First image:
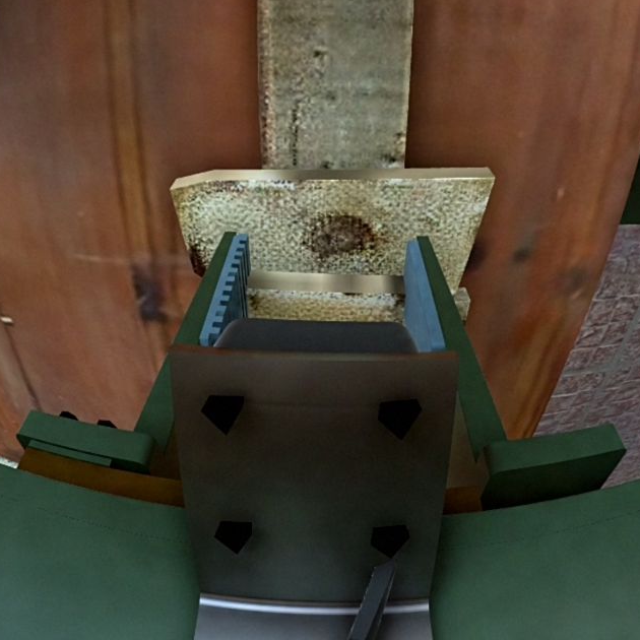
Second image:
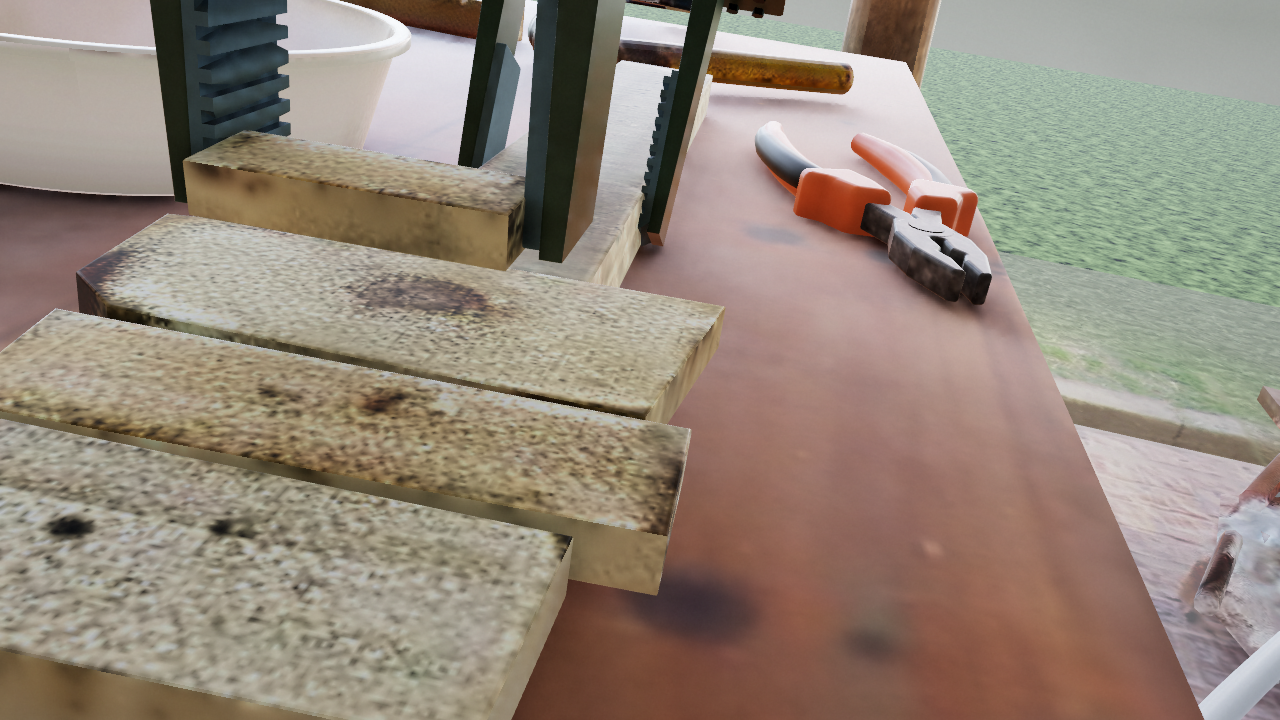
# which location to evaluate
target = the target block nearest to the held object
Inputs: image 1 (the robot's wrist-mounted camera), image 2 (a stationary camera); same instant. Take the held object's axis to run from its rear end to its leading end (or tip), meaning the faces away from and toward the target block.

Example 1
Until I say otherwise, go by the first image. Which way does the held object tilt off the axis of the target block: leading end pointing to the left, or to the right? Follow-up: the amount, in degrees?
Right, 1 degree
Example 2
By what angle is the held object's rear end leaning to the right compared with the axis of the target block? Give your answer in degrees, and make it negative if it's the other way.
-1
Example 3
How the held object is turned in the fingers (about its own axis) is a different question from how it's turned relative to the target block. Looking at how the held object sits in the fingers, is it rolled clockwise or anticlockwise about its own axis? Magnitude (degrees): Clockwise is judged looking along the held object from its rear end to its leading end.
Clockwise, 1 degree
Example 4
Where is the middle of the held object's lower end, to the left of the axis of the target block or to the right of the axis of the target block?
Left
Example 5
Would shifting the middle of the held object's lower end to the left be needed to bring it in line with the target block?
No
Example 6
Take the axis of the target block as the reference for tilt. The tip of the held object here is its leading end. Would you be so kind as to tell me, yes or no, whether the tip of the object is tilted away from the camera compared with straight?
No
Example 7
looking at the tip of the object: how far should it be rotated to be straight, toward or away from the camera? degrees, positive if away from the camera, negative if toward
+5°
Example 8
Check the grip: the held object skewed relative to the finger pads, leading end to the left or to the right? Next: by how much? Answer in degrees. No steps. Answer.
0 degrees
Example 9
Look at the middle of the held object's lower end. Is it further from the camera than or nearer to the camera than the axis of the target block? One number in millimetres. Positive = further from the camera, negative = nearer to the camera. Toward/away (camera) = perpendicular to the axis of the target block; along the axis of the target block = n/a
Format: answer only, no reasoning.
7.9
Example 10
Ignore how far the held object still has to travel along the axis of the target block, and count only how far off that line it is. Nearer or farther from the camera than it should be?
farther
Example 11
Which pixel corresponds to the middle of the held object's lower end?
(325, 292)
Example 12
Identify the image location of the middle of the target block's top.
(333, 246)
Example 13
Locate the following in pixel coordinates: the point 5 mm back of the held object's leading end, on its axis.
(324, 303)
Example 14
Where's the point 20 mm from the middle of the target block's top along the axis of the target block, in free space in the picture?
(334, 281)
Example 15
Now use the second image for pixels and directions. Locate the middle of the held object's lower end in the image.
(369, 224)
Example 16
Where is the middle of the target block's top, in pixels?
(401, 300)
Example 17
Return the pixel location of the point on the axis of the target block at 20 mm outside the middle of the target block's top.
(406, 183)
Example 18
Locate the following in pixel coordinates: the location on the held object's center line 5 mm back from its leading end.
(368, 193)
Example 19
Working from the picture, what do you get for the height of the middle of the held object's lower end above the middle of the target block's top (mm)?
14.9 mm
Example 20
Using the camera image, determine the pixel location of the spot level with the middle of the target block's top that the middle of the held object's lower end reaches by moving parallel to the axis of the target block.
(366, 314)
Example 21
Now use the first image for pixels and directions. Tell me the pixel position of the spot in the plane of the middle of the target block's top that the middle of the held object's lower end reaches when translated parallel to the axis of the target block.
(324, 266)
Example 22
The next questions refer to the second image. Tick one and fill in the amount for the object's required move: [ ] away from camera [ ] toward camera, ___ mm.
Away from camera, 6.5 mm
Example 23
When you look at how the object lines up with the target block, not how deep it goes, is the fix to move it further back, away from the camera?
Yes
